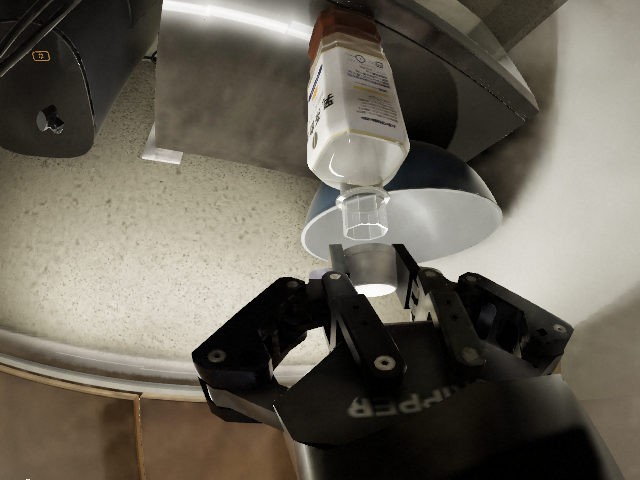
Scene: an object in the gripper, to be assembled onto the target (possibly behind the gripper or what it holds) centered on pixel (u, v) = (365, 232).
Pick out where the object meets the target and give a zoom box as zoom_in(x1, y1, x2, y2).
zoom_in(310, 210, 420, 320)
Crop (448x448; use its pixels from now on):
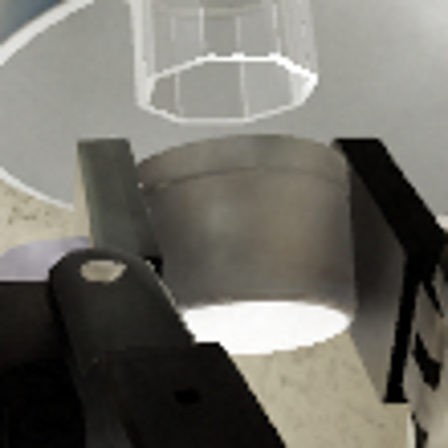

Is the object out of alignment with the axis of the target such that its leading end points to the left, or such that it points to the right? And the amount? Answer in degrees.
0 degrees

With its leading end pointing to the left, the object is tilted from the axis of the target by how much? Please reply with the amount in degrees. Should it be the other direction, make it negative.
0

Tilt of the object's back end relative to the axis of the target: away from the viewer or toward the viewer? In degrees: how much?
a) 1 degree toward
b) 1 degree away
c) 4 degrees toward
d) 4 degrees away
c
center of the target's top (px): [226, 92]
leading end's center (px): [234, 179]
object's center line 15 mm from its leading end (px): [242, 282]
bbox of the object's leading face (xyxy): [120, 132, 348, 218]
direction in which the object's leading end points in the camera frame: [-0.01, -0.91, 0.42]

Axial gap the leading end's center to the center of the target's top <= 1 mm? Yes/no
no
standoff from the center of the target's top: 13 mm
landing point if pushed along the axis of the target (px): [227, 91]
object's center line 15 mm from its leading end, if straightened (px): [241, 284]
